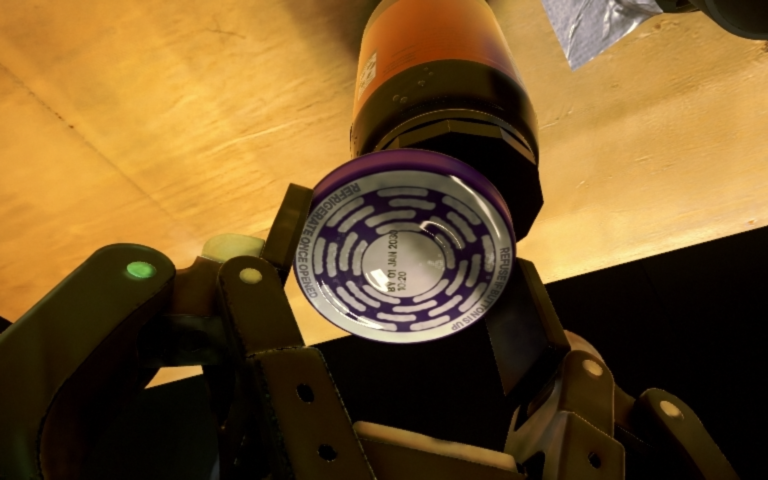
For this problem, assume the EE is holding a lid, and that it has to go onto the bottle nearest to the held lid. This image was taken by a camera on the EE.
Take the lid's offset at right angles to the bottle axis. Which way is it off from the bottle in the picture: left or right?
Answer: Left

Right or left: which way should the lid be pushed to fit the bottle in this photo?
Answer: It should be pushed to the right.

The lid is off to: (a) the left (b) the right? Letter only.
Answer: a

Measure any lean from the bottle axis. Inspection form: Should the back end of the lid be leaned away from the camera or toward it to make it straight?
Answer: The back end should be leaned 11° away from the camera.
